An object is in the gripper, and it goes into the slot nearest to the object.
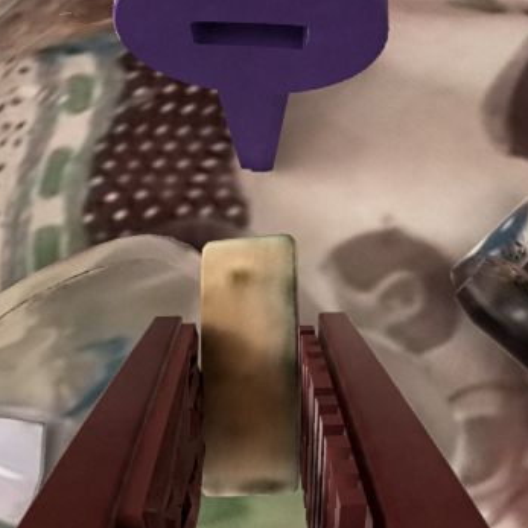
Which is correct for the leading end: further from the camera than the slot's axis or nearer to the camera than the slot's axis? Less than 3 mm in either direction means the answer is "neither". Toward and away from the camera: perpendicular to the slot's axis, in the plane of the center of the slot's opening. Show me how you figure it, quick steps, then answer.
Leading end at (250, 235), slot at (249, 34)
Gap along the axis ≈ 27.2 mm
Pushed straight in, it lands at (263, 67)
Its miss has a component of 31.1 px further from the camera
Scale that way ≈ 3.46 px/mm
Offset = 31.1 / 3.46 = 9.0 mm
=> Further
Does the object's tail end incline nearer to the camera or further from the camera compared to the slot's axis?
Further
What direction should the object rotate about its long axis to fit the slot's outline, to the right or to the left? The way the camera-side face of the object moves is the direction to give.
Right
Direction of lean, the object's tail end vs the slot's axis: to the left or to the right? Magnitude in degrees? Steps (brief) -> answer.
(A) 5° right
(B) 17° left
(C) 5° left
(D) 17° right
Leading end at (250, 235)
30 mm back along its center line: (254, 444)
If it were straight, that would be at (236, 450)
The difference has a component of 18.6 px to the right
At about 7.02 px/mm, that's 18.6 / 7.02 = 2.6 mm
Its tail end leans asin(2.6 / 30) = 5° that way, so its leading end points to the left
=> A
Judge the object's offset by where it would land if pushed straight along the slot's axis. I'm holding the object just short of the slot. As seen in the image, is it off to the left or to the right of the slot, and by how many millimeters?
To the right, 2.3 mm
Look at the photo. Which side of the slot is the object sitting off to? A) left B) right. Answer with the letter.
B
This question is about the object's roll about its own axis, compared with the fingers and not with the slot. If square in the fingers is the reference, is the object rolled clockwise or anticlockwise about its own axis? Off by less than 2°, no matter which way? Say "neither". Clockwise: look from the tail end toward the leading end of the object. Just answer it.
Anticlockwise
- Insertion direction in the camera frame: [0.07, -1.00, -0.04]
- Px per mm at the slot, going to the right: 7.3
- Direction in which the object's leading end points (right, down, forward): [-0.02, -0.98, -0.18]
